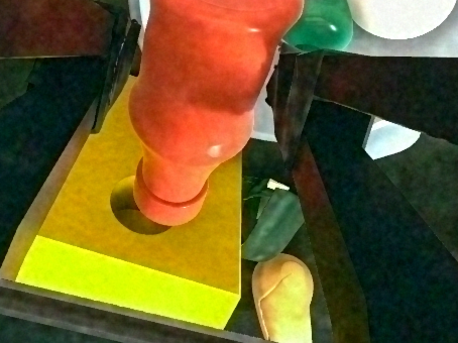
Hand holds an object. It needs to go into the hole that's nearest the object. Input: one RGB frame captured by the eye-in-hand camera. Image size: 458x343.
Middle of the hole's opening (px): (144, 203)
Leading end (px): (167, 194)
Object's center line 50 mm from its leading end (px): (202, 66)
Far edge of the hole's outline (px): (154, 178)
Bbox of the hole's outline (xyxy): [110, 175, 178, 234]
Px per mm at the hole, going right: 3.1
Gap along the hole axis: 20.1 mm
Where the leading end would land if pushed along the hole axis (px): (151, 238)

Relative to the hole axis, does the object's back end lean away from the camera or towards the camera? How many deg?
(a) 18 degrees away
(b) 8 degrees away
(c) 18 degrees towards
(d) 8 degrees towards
d

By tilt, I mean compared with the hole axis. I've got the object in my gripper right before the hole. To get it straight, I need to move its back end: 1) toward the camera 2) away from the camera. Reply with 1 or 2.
2

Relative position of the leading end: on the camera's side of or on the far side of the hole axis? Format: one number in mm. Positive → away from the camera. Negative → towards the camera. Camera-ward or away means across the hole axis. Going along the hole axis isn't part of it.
-11.5

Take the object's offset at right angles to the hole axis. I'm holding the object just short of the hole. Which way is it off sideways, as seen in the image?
Right.

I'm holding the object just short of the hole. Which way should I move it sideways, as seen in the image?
Left.

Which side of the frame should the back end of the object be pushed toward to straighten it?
Right

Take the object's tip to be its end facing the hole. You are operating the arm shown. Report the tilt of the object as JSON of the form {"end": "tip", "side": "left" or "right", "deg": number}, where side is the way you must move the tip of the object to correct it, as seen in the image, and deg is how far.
{"end": "tip", "side": "left", "deg": 3}
